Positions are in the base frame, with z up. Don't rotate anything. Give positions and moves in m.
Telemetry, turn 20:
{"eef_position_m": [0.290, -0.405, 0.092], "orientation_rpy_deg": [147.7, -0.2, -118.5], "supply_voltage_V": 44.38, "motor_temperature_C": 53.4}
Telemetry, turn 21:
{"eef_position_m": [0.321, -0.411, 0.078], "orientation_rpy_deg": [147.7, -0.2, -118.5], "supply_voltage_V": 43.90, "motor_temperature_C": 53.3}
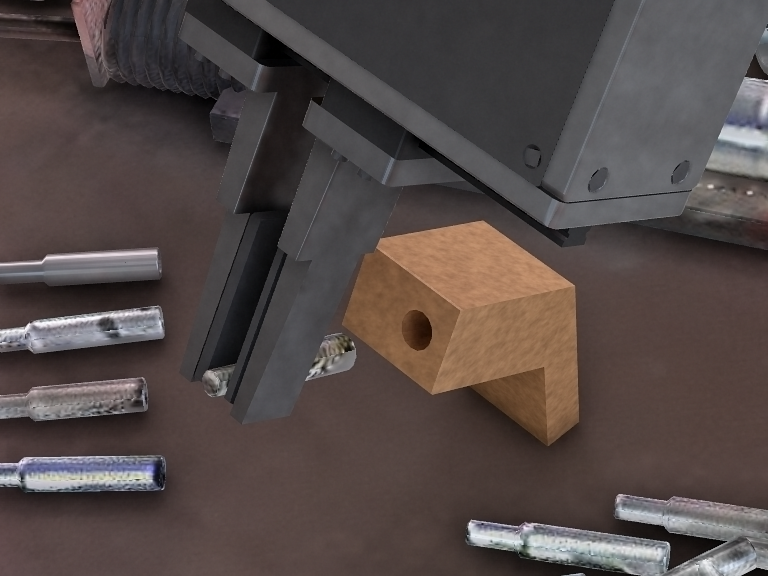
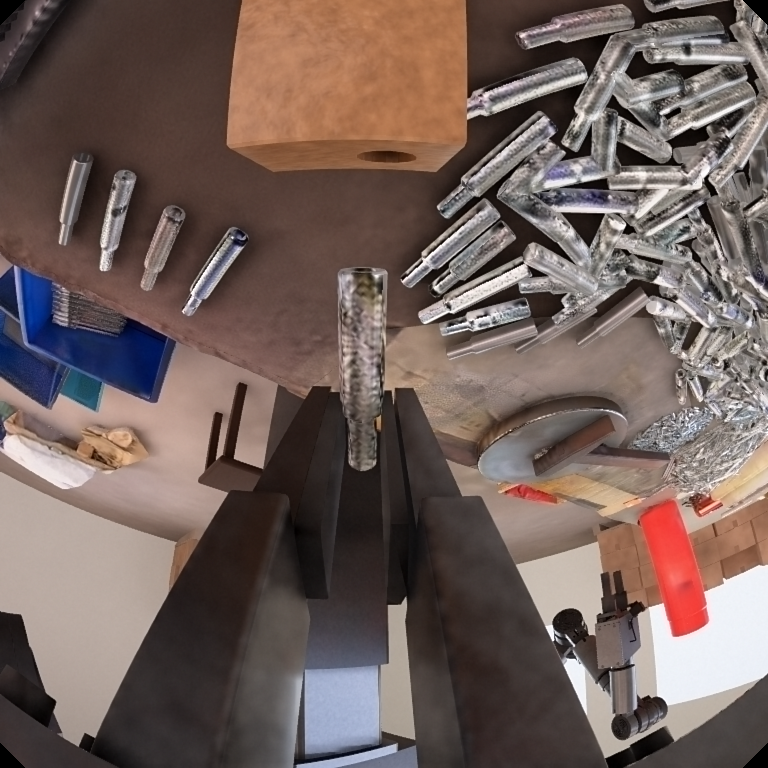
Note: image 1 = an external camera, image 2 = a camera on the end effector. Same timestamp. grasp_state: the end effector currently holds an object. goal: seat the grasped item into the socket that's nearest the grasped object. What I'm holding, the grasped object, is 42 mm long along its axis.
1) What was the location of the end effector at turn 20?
[0.290, -0.405, 0.092]
